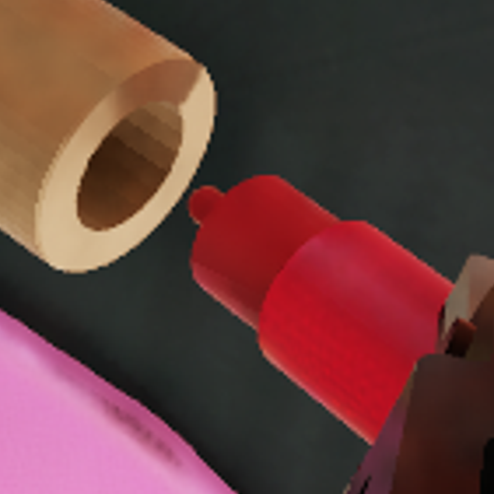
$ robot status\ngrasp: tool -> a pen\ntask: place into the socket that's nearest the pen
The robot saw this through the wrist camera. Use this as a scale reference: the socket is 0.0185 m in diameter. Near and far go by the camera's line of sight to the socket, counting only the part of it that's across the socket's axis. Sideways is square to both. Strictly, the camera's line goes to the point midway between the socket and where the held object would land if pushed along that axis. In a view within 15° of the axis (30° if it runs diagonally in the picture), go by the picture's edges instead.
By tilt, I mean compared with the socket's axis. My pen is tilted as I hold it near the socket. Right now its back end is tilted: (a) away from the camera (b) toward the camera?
b
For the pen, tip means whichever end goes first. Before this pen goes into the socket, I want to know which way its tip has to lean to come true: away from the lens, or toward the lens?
Toward the lens
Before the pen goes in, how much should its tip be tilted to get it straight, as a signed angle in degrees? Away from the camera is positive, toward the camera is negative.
-11°
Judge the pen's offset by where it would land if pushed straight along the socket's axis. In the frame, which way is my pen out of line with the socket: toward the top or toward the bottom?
top
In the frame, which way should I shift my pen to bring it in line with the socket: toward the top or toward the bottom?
bottom
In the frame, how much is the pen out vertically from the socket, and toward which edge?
1 mm, toward the top edge
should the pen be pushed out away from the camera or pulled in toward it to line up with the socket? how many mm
pushed out away from the camera, 4 mm
